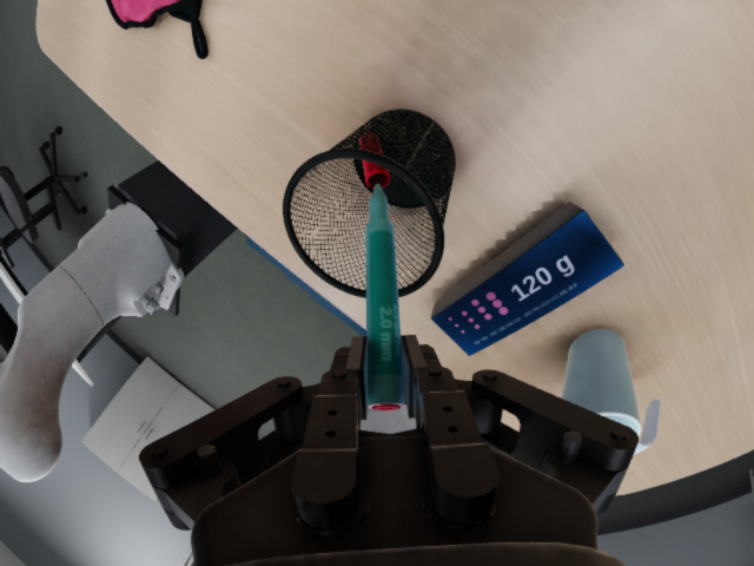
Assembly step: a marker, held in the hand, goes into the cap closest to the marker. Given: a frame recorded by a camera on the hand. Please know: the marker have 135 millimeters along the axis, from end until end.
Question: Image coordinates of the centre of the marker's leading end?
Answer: (377, 184)

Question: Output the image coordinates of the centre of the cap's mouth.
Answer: (378, 180)

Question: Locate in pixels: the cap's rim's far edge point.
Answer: (380, 187)

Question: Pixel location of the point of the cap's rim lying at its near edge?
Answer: (376, 173)

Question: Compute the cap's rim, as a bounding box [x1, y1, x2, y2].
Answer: [367, 172, 388, 187]

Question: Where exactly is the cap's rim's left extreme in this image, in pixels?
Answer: (368, 182)

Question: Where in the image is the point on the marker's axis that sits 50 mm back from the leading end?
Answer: (380, 248)

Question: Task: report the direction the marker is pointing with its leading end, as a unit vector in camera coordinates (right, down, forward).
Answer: [-0.03, -0.86, 0.50]

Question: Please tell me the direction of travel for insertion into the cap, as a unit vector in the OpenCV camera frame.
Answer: [-0.17, -0.88, 0.44]

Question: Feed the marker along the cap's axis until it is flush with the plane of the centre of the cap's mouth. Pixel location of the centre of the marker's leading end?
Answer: (375, 176)

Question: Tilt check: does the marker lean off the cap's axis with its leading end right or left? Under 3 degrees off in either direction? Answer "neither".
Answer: right

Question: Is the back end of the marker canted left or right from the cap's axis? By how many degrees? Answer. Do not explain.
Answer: left, 8 degrees

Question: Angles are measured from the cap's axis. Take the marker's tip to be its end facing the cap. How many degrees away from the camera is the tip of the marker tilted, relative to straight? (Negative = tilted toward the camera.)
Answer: 5°

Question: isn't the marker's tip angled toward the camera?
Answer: no

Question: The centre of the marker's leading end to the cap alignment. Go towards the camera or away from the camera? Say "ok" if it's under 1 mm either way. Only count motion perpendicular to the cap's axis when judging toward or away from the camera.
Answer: away

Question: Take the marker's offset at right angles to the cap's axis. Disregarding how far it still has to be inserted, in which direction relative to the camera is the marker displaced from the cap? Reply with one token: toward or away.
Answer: toward
